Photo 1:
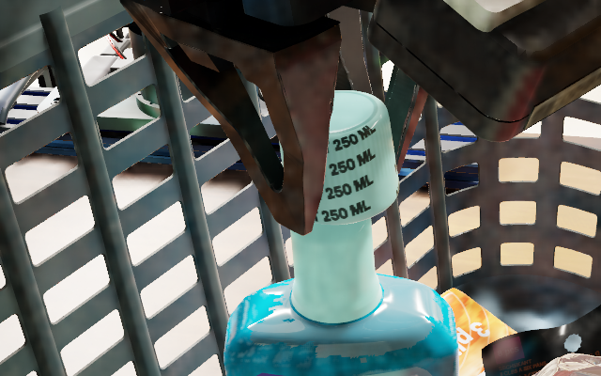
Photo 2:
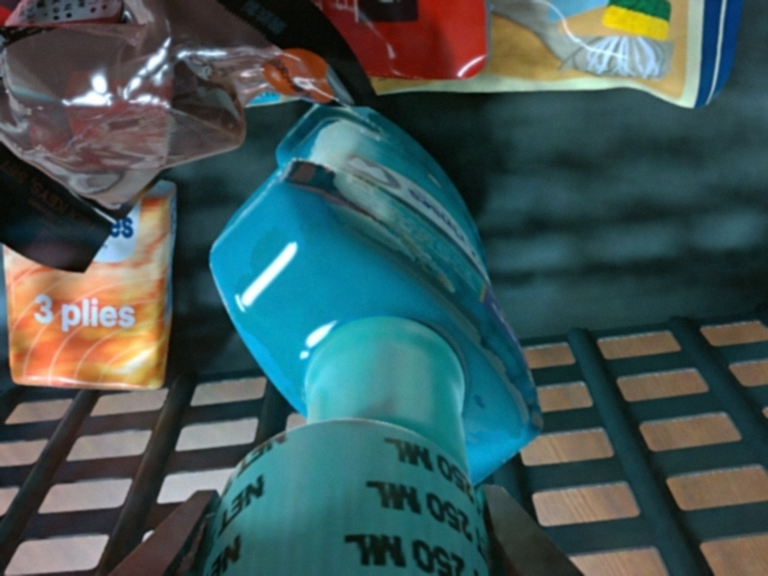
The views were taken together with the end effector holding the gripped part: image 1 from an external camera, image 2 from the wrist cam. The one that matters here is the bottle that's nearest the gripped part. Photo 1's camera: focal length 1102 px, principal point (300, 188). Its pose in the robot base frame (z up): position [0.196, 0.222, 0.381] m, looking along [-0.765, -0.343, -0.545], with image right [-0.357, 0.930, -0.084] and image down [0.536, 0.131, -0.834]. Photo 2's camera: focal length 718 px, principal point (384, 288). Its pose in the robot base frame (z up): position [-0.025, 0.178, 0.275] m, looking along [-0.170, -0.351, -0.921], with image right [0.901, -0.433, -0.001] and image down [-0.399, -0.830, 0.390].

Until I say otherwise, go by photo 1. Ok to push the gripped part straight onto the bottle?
No. Swing the gripped part's tail end 3 deg right and 2 deg to the near side, pivoting on its leading end. Shift the gripped part 4.5 mm left and 1.8 mm to the near side. Then slide it straight on.
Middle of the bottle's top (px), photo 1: (330, 217)
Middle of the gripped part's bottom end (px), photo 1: (343, 196)
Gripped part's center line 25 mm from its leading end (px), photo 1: (333, 122)
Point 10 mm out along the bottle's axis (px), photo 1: (327, 188)
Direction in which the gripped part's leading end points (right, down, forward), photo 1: [0.14, 0.85, 0.51]
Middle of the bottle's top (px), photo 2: (384, 498)
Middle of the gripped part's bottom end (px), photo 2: (349, 516)
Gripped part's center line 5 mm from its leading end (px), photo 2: (348, 545)
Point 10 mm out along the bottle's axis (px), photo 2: (384, 551)
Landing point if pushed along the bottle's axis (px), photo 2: (351, 488)
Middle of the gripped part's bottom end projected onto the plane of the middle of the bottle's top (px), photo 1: (344, 212)
